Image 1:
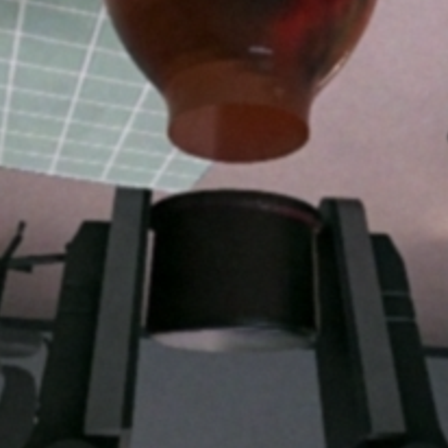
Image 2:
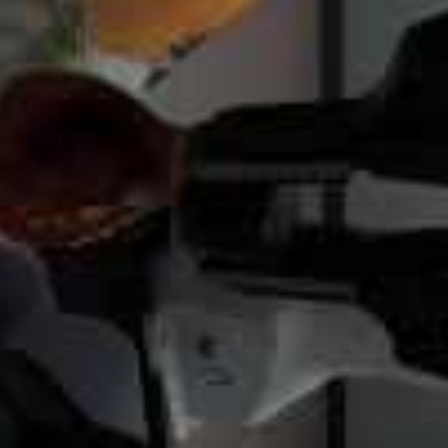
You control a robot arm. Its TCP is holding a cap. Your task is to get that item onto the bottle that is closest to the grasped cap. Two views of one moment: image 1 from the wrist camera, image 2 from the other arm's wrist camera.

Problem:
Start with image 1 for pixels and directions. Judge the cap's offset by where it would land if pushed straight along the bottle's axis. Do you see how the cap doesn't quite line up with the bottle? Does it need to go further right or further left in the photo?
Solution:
It needs to go further right.
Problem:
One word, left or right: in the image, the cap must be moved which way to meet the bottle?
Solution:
right
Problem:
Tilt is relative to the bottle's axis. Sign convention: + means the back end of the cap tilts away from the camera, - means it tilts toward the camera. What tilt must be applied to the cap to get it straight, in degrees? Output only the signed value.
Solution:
-2
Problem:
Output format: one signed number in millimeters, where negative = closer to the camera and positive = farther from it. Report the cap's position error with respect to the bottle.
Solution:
15.0
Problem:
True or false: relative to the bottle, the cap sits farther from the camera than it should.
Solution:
True
